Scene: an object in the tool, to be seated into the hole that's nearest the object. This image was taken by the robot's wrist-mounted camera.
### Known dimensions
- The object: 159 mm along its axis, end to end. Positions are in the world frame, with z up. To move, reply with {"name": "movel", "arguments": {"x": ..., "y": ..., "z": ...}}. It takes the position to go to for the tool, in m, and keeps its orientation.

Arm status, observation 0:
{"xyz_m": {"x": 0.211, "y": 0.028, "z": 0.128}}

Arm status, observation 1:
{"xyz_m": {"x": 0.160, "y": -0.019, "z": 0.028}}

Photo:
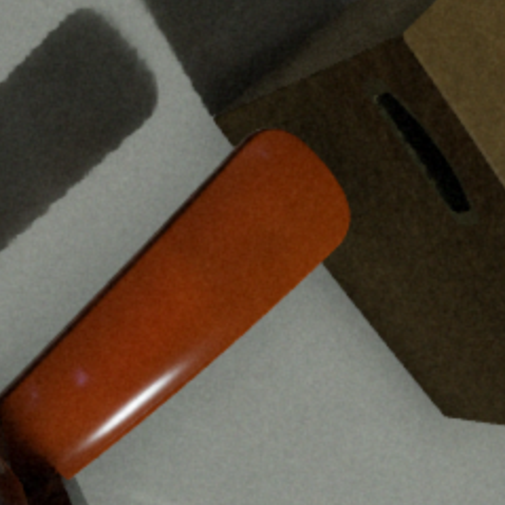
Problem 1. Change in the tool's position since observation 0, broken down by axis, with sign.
{"x": -0.051, "y": -0.047, "z": -0.100}
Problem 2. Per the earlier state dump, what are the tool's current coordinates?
{"x": 0.160, "y": -0.019, "z": 0.028}
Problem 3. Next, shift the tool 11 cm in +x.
{"name": "movel", "arguments": {"x": 0.270, "y": -0.019, "z": 0.028}}
